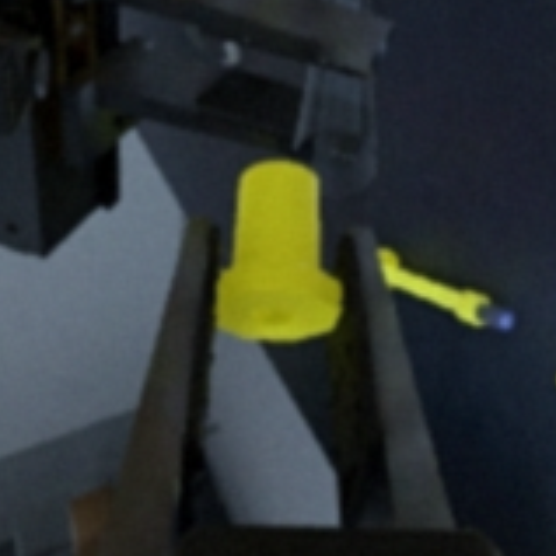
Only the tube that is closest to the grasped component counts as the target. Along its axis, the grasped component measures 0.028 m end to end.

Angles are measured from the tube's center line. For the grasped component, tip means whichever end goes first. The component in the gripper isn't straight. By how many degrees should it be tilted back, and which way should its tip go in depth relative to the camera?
21°, tip away from the camera
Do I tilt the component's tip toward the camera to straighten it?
No.
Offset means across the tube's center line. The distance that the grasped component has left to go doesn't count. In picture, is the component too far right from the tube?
No
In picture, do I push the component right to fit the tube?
Yes
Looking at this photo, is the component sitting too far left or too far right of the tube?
It's sitting too far left.
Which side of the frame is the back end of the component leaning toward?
Right
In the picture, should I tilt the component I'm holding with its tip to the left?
No
